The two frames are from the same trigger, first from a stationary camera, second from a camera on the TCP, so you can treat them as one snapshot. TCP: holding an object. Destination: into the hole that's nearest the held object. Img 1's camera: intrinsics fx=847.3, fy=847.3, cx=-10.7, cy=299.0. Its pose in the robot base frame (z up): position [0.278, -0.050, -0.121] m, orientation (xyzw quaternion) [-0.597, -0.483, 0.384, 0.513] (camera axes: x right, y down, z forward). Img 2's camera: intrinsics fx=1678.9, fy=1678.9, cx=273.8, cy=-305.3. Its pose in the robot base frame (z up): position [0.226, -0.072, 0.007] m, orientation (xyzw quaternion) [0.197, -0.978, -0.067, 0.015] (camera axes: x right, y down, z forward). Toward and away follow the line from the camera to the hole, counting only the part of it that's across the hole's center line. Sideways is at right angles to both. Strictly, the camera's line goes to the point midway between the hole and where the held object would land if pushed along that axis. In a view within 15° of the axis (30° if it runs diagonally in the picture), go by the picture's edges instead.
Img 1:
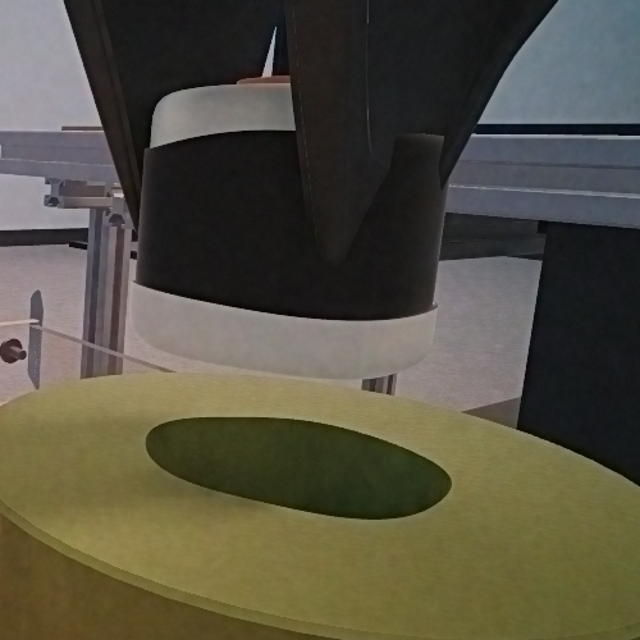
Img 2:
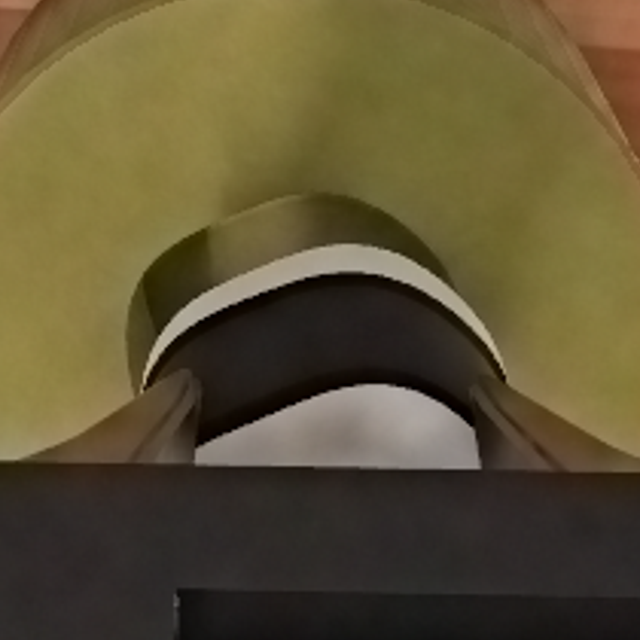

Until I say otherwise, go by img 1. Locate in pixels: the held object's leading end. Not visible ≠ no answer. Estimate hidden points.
(271, 346)
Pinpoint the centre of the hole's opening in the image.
(290, 456)
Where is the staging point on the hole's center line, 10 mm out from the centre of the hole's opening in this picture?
(298, 381)
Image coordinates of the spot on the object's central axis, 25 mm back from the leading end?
(291, 142)
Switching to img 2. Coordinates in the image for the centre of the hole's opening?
(295, 353)
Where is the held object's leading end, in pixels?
(323, 403)
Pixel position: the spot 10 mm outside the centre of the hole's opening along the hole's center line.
(297, 406)
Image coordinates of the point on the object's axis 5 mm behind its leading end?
(325, 433)
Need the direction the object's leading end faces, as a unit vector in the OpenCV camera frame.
[0.00, -0.13, 0.99]
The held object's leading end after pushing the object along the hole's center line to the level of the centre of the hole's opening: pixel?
(319, 328)
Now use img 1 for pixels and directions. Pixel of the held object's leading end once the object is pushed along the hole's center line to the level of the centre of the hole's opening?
(260, 455)
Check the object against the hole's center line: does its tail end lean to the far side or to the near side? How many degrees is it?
0°
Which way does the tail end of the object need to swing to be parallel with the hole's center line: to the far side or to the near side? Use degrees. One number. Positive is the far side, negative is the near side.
0
